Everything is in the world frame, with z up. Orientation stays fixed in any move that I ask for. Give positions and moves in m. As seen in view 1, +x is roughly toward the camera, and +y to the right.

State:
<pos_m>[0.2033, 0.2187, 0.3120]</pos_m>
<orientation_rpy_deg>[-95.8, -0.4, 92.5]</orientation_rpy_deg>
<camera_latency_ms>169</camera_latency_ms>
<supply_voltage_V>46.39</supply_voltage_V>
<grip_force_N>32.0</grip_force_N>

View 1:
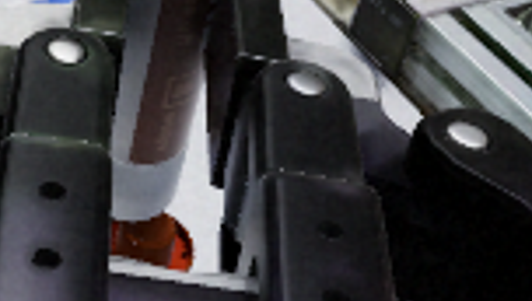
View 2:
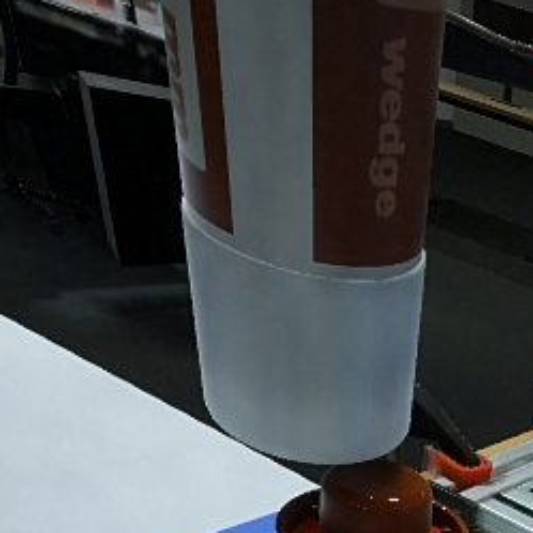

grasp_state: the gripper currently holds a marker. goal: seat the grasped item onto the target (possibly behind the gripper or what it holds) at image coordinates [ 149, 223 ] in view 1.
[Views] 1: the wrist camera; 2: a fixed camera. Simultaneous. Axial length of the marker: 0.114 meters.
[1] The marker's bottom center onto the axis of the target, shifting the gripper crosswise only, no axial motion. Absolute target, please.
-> [0.2094, 0.2237, 0.3120]
